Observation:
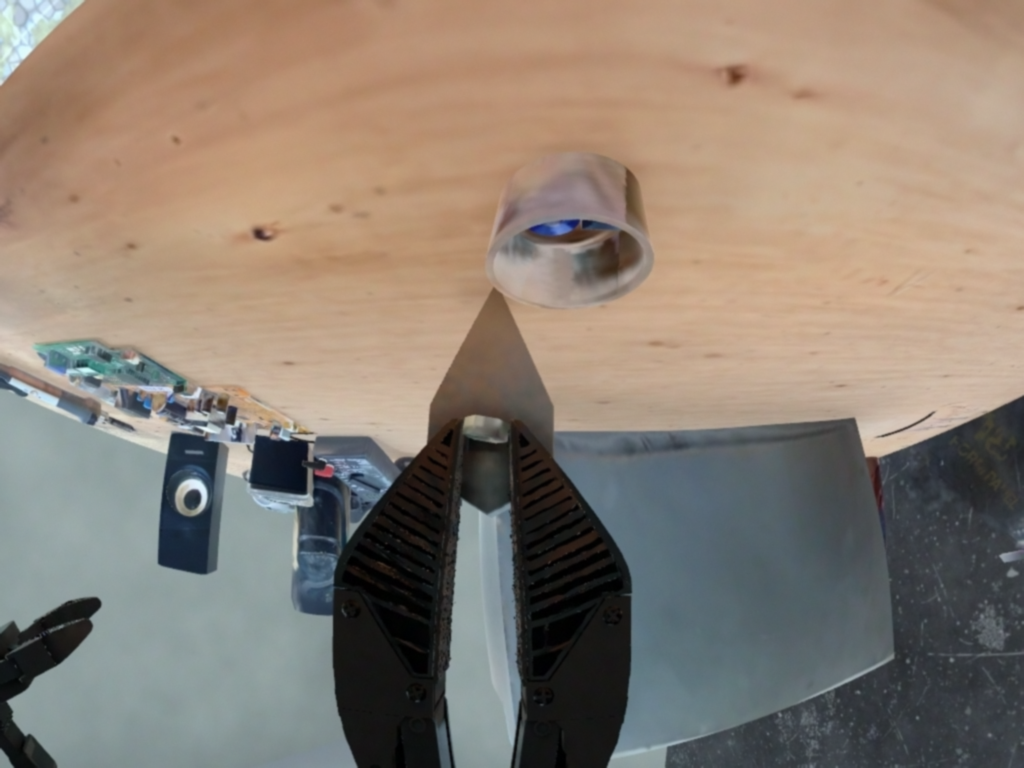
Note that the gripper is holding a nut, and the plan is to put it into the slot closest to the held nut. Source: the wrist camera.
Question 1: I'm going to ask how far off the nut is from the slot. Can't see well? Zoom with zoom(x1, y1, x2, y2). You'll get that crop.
zoom(440, 370, 540, 470)
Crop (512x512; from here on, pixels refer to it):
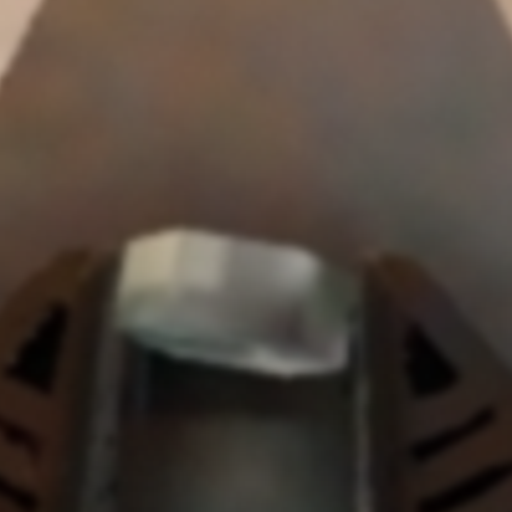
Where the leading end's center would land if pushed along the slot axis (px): [250, 356]
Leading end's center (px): [237, 323]
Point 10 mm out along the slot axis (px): [240, 323]
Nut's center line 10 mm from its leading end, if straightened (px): [222, 279]
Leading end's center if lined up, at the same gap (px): [242, 329]
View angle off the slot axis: 13.5 degrees

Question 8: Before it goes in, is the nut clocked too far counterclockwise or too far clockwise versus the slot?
clockwise

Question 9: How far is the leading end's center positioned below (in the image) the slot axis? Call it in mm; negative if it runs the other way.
-0.3

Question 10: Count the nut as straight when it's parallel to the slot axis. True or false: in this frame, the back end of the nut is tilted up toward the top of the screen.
False

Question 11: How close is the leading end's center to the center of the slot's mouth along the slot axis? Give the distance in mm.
Can't tell exactly when looking along the axis: probably 0 to 14 mm. A side view would settle it.

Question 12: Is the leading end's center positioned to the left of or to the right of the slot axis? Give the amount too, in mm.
0.3 mm left

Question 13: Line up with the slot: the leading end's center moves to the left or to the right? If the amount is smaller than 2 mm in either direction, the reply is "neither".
neither
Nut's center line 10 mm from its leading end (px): [233, 289]
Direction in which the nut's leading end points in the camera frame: [-0.03, 0.29, 0.96]
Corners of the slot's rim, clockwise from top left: [136, 305], [377, 309], [374, 419], [131, 414]
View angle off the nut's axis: 10.5 degrees

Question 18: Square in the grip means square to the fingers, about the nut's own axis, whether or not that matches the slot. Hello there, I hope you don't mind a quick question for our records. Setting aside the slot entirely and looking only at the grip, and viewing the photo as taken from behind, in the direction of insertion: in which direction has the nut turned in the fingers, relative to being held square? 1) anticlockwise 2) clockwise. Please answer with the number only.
2
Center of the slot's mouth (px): [254, 362]
